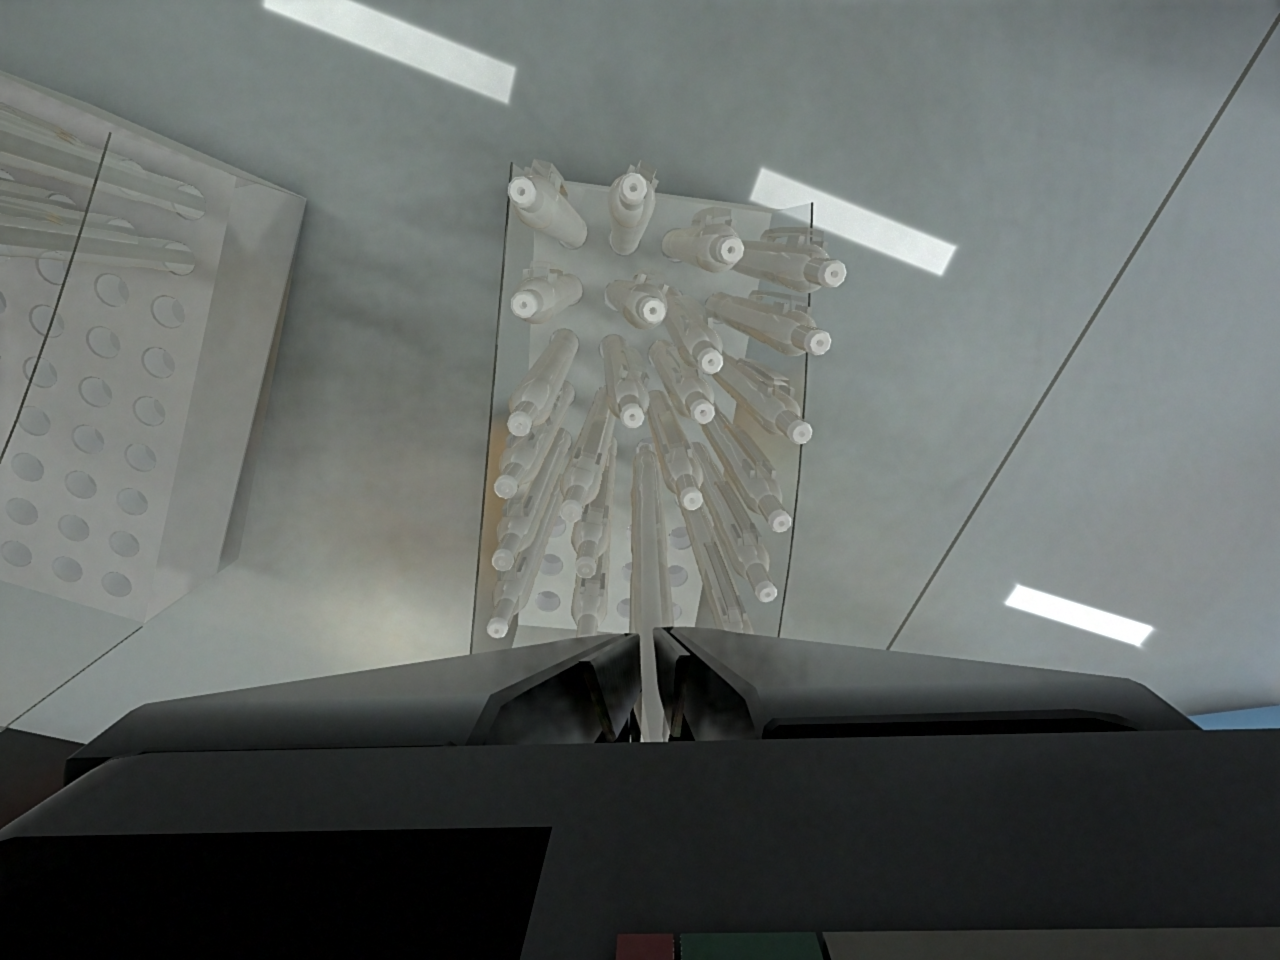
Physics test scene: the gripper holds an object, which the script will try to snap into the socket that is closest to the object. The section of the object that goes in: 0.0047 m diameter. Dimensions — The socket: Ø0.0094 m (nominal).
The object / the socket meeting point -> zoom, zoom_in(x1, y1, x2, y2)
zoom_in(610, 400, 710, 500)
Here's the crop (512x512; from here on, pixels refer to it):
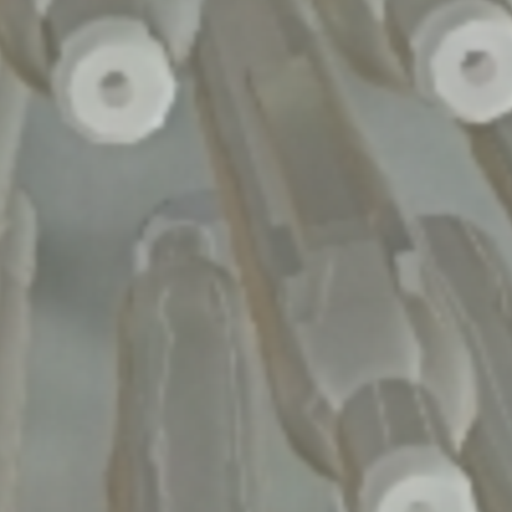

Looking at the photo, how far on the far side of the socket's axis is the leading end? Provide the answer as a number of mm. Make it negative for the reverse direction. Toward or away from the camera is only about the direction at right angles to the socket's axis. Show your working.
Leading end at (183, 246), socket at (204, 258)
Gap along the axis ≈ 2.3 mm
Pushed straight in, it lands at (182, 236)
Its miss has a component of 24.2 px nearer to the camera
Scale that way ≈ 12.94 px/mm
Offset = 24.2 / 12.94 = 1.9 mm
=> -1.9

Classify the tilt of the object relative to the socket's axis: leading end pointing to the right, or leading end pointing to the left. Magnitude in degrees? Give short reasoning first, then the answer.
Leading end at (183, 246)
30 mm back along its center line: (189, 408)
If it were straight, that would be at (196, 408)
The difference has a component of 7.5 px to the left
At about 16.0 px/mm, that's 7.5 / 16.0 = 0.5 mm
Its back end leans asin(0.5 / 30) = 1° that way, so its leading end points to the right
=> 1° right

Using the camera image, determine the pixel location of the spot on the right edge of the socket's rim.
(269, 252)

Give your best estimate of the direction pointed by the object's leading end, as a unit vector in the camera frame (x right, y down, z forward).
[0.00, -0.39, 0.92]

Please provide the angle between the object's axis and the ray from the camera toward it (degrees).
20
